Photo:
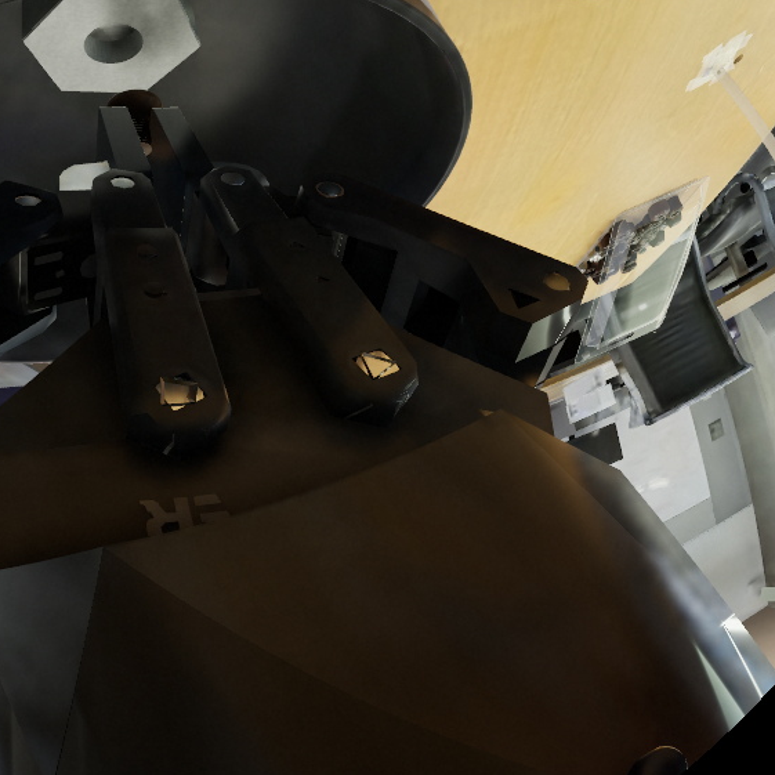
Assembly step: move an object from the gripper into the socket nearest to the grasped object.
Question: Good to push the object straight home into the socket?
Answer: Not yet. Tilt the object's tail end 4° away from the camera, pivoting on its leading end. Move the object 3.2 mm left and 8.4 mm toward the camera. Then guide it straight in.
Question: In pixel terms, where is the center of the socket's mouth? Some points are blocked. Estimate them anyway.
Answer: [113, 44]
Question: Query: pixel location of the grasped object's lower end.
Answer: [133, 107]
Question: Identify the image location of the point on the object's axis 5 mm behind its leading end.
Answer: [135, 122]
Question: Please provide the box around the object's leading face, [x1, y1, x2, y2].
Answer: [104, 88, 161, 125]
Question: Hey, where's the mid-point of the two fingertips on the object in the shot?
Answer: [137, 144]
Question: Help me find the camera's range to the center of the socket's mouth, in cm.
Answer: 18.2 cm
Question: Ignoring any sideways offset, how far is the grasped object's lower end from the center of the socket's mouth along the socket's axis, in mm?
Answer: 15.4 mm
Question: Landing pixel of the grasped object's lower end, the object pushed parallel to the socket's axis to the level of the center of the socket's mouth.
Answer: [127, 62]
